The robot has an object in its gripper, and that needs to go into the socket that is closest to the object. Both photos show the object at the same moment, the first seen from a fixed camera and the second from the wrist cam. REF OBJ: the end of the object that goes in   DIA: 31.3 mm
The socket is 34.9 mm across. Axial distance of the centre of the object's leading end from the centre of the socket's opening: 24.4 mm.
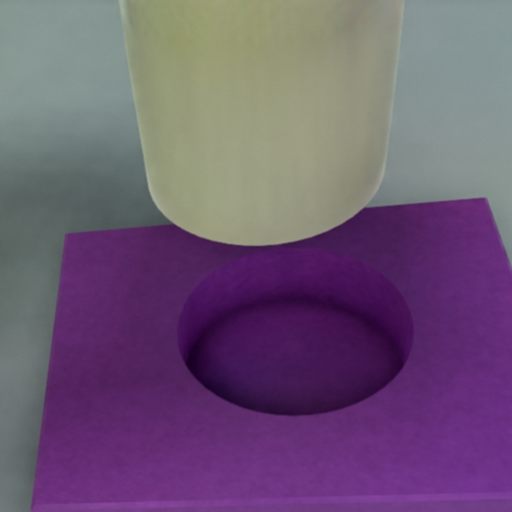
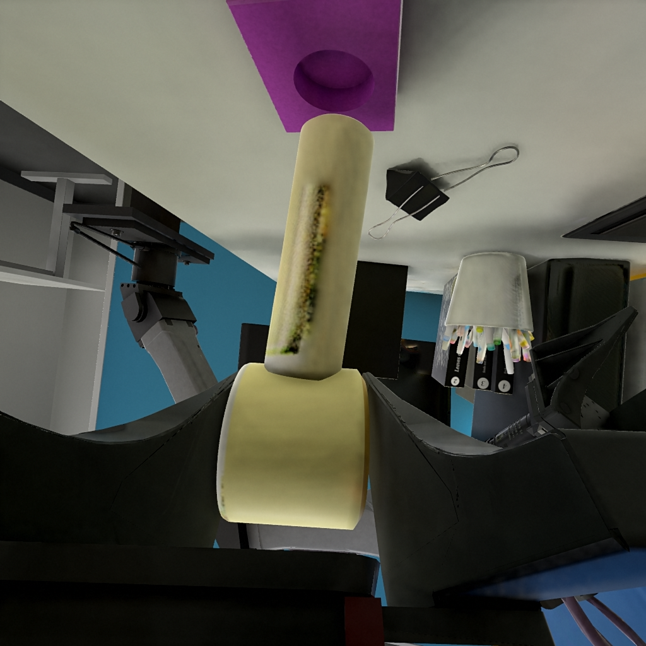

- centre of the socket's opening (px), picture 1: (291, 325)
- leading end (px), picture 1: (262, 182)
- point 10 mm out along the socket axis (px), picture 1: (292, 277)
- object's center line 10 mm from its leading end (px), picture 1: (261, 119)
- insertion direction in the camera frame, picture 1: [0.18, 0.65, 0.74]
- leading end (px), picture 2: (336, 134)
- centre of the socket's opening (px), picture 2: (333, 84)
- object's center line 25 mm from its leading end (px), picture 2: (330, 193)
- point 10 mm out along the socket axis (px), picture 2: (331, 107)
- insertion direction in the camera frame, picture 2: [0.10, -0.99, 0.03]
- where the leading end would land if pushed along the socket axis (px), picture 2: (342, 77)
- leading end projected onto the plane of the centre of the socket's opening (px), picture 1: (265, 307)

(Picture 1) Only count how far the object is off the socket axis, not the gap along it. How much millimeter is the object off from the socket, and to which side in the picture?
4.0 mm to the left

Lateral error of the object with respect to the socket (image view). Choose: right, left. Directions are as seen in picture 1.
Left

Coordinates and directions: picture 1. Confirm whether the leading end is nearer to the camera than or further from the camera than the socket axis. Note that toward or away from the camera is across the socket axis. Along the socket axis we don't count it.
further
